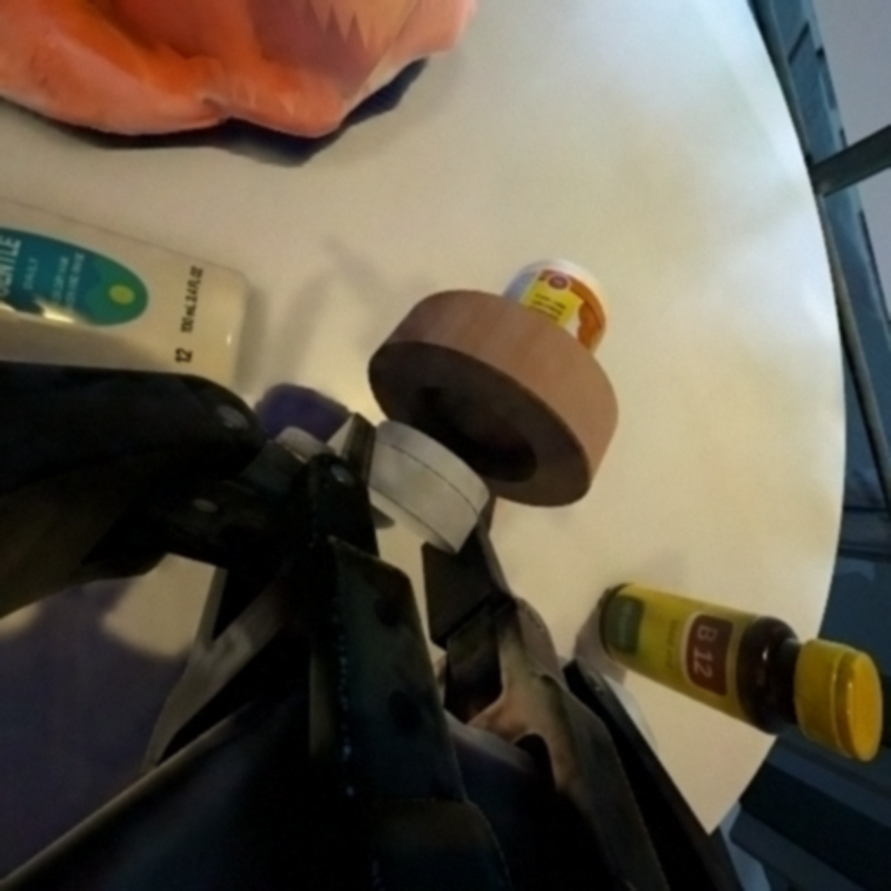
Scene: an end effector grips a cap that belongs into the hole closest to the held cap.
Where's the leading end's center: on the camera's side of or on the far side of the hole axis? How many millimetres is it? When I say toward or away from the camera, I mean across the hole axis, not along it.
far side, 3 mm
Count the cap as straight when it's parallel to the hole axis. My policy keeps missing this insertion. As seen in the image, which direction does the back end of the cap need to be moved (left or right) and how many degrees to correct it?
Right, 2 degrees
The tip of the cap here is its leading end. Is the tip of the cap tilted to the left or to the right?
The tip is tilted to the right.
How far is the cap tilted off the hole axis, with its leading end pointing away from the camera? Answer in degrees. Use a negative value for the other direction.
-4
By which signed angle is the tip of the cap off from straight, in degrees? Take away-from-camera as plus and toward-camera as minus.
-4°
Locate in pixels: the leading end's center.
[432, 463]
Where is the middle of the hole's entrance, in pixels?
[468, 438]
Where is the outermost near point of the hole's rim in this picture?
[490, 408]
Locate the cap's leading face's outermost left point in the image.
[378, 426]
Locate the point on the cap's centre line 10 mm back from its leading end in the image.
[412, 491]
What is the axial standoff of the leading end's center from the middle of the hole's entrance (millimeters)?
11 mm
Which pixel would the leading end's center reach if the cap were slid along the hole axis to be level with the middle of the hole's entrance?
[452, 432]
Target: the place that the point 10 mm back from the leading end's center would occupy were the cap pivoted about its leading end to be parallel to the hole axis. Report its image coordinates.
[413, 491]
